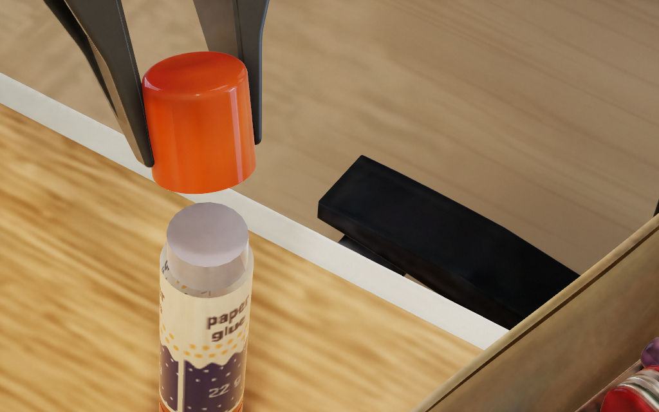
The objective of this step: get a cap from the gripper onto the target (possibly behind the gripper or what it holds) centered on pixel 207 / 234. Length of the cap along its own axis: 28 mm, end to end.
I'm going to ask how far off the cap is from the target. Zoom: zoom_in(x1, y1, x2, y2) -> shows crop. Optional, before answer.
zoom_in(50, 30, 360, 340)
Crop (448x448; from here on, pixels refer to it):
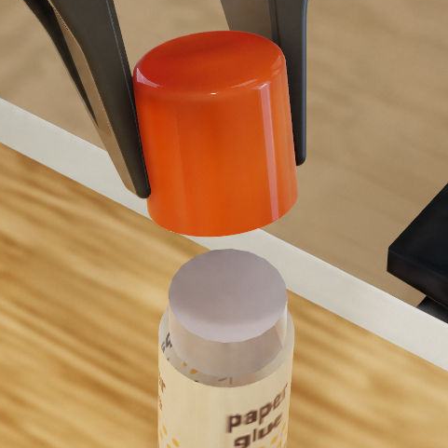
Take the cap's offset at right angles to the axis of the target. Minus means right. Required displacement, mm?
-0.9 mm
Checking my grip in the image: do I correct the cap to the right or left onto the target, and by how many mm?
Right, 0.9 mm
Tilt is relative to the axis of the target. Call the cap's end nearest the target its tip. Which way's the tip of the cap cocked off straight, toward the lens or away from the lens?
Toward
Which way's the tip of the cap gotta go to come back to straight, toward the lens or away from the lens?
Away
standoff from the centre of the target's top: 24.8 mm
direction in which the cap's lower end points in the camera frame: [0.08, 0.87, 0.49]
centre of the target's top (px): [227, 295]
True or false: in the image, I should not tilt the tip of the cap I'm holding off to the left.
False
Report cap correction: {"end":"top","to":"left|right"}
{"end":"top","to":"right"}
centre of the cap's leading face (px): [223, 200]
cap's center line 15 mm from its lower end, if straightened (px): [223, 145]
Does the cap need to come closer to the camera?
Yes.
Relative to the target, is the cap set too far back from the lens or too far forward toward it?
Too far back from the lens, 1.9 mm.
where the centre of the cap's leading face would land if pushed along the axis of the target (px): [222, 286]
